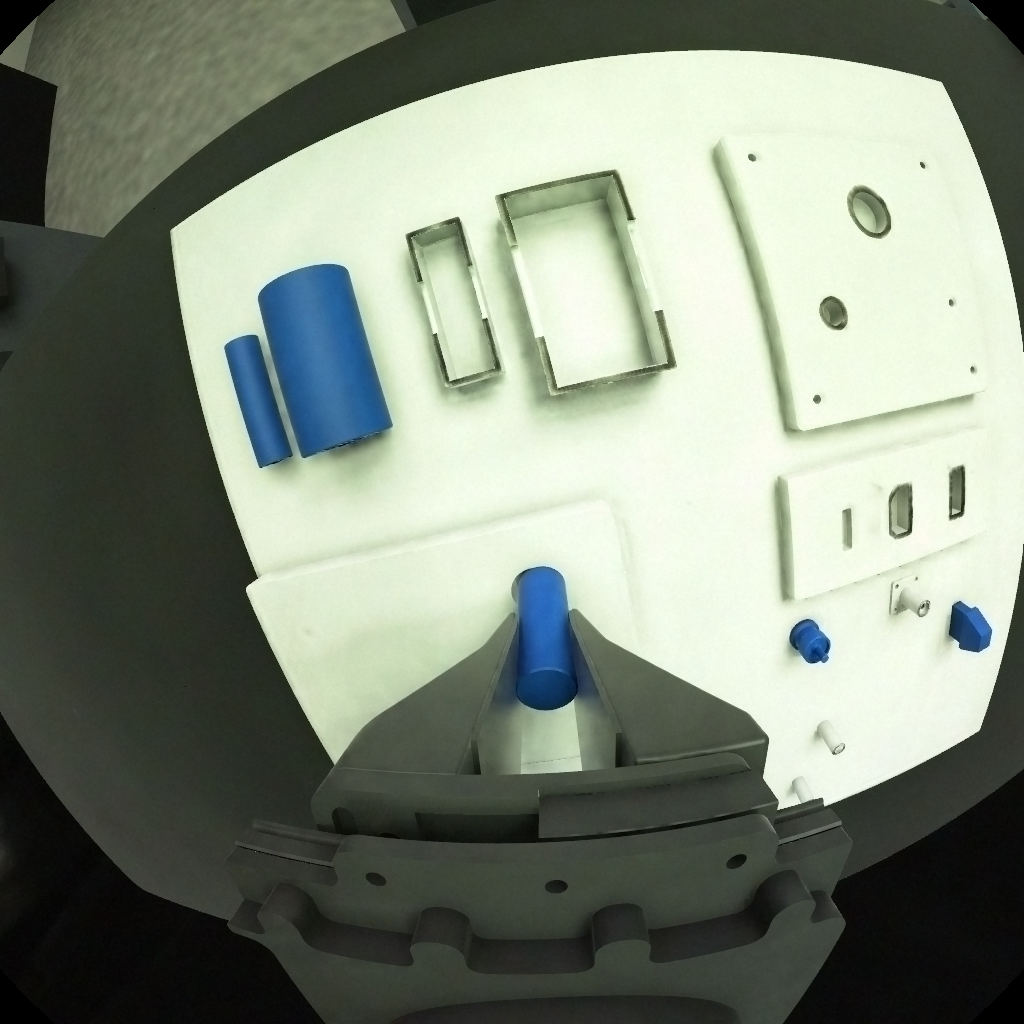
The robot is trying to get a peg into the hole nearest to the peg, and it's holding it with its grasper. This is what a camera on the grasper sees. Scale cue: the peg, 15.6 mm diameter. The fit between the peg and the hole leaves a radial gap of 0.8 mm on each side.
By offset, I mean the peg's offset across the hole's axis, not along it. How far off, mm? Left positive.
-1.7 mm
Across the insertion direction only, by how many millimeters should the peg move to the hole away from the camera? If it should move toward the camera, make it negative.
+4.3 mm
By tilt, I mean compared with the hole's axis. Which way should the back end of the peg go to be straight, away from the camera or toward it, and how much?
Toward the camera, 8 degrees.
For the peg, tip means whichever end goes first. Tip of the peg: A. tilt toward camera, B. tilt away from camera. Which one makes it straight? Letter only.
B
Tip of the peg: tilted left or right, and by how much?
Left by 4°
